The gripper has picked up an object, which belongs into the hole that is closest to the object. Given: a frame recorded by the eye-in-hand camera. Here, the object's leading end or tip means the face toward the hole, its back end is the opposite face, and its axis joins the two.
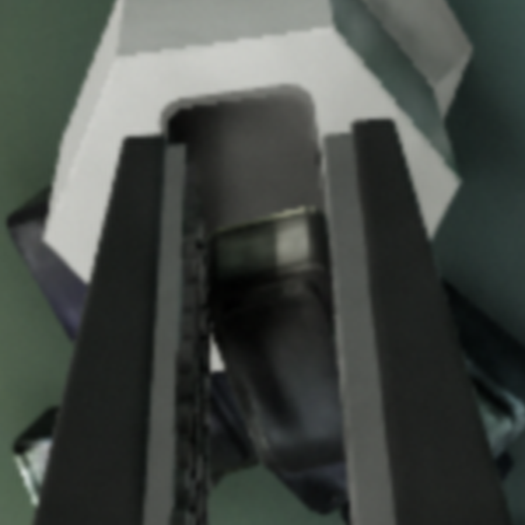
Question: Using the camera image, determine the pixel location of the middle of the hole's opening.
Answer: (252, 211)

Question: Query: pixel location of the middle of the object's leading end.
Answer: (293, 310)

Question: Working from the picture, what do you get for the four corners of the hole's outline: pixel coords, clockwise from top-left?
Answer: (162, 110), (306, 90), (337, 306), (202, 325)

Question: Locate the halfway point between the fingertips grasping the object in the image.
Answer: (266, 228)

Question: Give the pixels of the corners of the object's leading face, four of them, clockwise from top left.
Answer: (196, 231), (324, 200), (384, 384), (264, 412)

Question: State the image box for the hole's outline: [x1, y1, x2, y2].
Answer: [162, 90, 337, 325]

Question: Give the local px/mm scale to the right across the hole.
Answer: 8.3

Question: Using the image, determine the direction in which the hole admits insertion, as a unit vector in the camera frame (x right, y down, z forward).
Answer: [-0.07, -0.42, 0.91]

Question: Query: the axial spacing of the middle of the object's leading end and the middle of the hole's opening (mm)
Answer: 16.8 mm

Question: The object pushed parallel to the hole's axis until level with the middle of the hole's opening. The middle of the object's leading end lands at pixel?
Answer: (287, 239)

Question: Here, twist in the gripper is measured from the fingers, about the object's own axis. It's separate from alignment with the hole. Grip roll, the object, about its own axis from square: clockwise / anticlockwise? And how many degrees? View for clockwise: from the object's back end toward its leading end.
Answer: anticlockwise, 12°

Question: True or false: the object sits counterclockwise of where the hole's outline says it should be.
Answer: True.

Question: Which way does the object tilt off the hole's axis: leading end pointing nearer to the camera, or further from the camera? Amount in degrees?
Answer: nearer, 7°

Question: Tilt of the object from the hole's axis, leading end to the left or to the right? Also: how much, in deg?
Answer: right, 1°

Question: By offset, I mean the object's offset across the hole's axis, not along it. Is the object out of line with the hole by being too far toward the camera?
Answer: No

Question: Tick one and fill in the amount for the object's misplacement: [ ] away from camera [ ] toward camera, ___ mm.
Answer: Away from camera, 4.2 mm

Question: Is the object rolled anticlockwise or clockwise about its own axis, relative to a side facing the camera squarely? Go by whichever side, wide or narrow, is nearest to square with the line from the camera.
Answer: anticlockwise
